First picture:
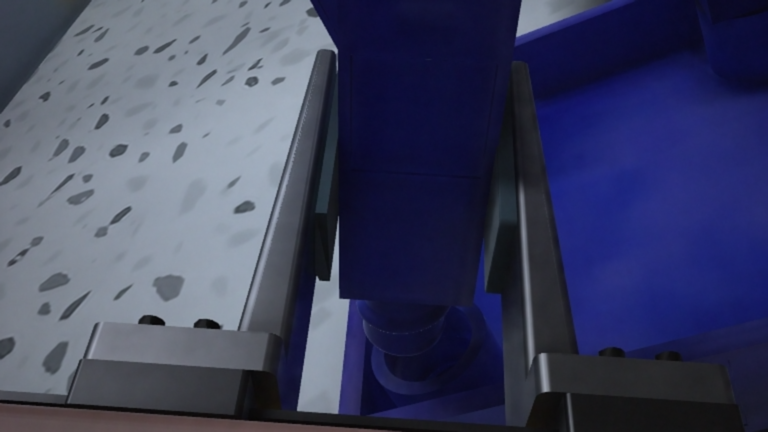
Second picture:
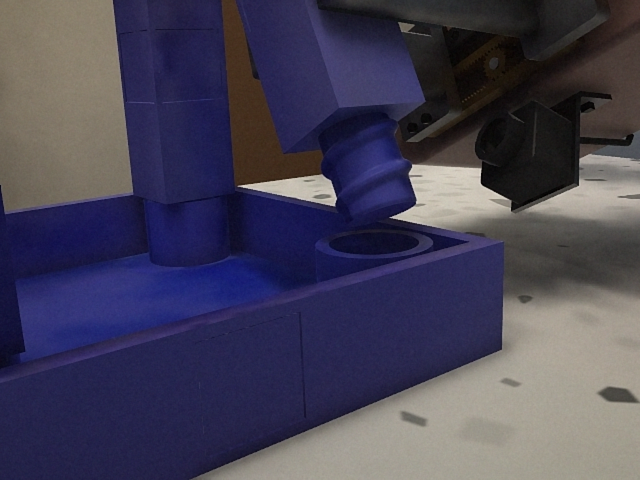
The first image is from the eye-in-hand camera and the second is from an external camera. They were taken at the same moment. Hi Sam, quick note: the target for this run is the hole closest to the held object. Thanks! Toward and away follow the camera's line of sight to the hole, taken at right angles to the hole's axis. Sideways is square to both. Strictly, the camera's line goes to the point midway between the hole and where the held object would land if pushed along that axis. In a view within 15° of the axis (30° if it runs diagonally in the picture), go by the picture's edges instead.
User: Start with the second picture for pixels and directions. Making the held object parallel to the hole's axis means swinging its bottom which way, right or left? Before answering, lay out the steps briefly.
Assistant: Bottom at [381, 214]
50 mm back along its center line: [327, 48]
If it were straight, that would be at [377, 22]
The difference has a component of 52.9 px left
At about 3.72 px/mm, that's 52.9 / 3.72 = 14.2 mm
Its tail end leans asin(14.2 / 50) = 16° that way, so its bottom points right
So: Left
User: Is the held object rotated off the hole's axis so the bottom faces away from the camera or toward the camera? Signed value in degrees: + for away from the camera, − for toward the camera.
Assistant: -22
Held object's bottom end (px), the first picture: [403, 325]
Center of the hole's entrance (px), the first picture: [427, 341]
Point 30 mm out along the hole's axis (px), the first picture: [378, 266]
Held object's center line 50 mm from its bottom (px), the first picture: [414, 175]
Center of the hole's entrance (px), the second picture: [373, 242]
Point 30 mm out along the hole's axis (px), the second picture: [371, 134]
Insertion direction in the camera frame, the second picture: [0.04, 0.97, 0.24]
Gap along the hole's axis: 8.5 mm
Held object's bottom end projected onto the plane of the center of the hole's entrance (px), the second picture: [382, 244]
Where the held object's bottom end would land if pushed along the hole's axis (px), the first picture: [416, 345]
